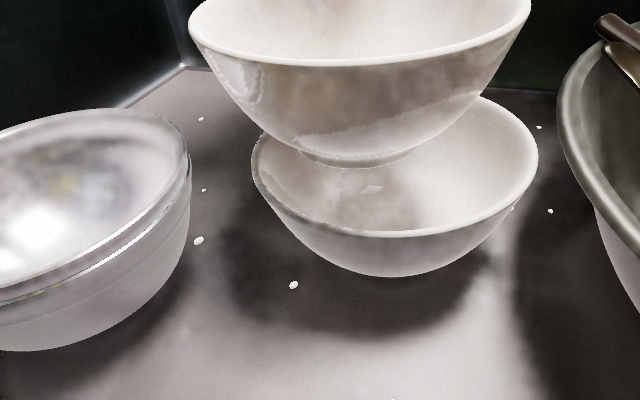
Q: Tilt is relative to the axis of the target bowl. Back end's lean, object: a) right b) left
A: a
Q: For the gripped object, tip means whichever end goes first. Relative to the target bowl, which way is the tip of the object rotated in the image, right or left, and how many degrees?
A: Left, 1.5 degrees
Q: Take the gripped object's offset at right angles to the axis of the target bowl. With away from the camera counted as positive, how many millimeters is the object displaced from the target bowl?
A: 2.4 mm
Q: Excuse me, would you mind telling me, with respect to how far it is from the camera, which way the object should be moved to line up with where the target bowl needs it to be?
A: Nearer the camera
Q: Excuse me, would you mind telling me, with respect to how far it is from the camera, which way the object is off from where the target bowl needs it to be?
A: Too far from the camera
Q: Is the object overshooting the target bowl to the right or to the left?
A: left
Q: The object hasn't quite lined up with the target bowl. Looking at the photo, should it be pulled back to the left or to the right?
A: It should be pulled back to the right.
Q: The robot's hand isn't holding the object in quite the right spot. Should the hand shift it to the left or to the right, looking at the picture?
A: It should shift it to the right.
